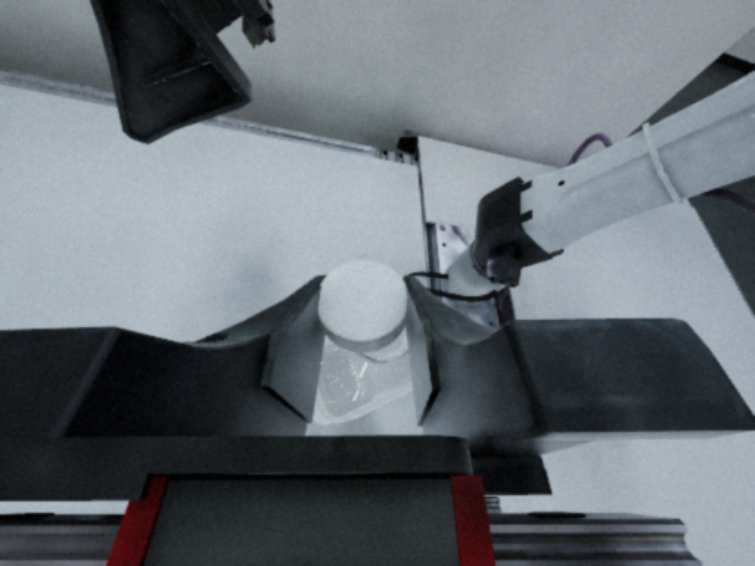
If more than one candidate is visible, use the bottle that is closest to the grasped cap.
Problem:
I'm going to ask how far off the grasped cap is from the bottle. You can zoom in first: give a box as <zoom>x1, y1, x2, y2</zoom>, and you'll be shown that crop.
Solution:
<zoom>240, 200, 510, 470</zoom>
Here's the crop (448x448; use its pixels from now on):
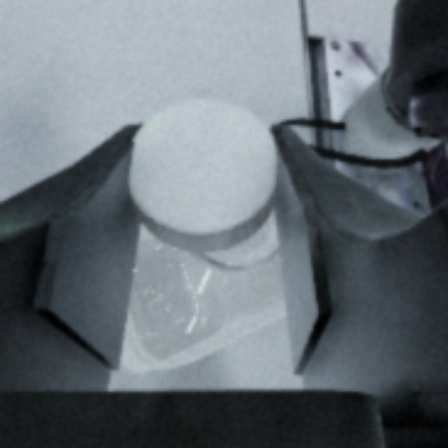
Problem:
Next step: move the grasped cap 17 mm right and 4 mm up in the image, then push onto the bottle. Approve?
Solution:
Not yet. Tilt the grasped cap's upper end 15° right and 6° down in the image, pivoting on its leading end. Then make that move, and push it straight on.
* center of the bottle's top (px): (245, 197)
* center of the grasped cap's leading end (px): (204, 182)
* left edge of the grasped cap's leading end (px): (131, 184)
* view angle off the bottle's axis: 25°
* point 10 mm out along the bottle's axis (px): (254, 187)
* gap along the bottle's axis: 21 mm
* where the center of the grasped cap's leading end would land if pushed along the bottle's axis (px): (190, 206)
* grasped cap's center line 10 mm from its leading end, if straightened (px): (213, 168)
